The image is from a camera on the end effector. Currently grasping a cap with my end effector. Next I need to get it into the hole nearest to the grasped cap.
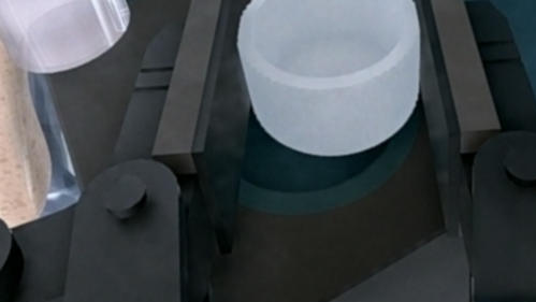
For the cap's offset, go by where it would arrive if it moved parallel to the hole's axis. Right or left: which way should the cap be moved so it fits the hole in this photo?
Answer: left
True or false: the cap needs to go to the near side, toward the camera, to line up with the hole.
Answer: True
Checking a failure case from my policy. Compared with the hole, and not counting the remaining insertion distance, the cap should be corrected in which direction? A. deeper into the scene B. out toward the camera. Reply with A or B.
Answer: B
